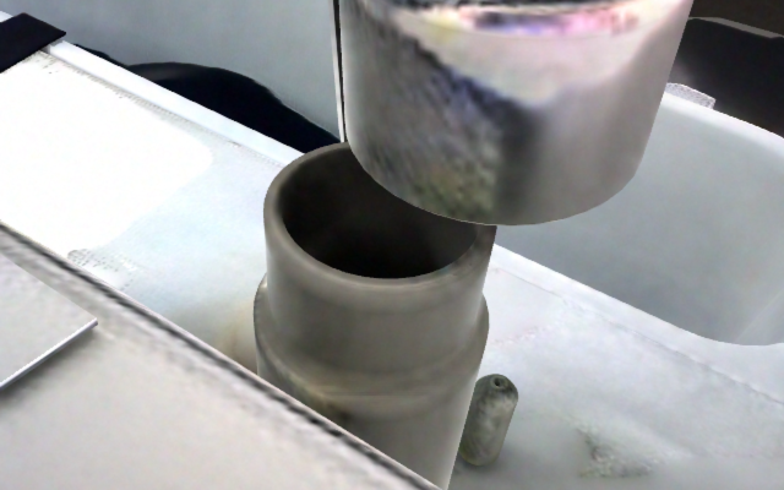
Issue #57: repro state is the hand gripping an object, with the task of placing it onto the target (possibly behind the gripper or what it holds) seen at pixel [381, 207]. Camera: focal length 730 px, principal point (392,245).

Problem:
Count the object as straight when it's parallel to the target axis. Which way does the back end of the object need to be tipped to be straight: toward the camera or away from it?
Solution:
The back end needs to be tipped away from the camera.
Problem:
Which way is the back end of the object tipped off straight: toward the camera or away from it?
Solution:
The back end is tipped toward the camera.
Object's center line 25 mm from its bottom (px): (505,18)
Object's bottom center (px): (492,124)
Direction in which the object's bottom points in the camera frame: [-0.01, 0.69, 0.72]
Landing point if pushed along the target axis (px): (476,200)
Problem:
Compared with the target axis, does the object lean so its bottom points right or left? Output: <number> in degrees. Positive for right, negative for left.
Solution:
4
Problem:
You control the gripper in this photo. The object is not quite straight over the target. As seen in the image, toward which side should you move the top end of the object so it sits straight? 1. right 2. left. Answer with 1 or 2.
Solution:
1
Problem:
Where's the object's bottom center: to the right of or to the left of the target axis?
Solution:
Right
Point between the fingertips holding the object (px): (421,142)
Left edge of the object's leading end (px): (346,112)
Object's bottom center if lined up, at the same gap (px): (388,130)
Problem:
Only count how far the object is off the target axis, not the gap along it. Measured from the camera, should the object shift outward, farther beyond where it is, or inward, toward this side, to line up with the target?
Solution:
Inward
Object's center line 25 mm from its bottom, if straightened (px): (514,16)
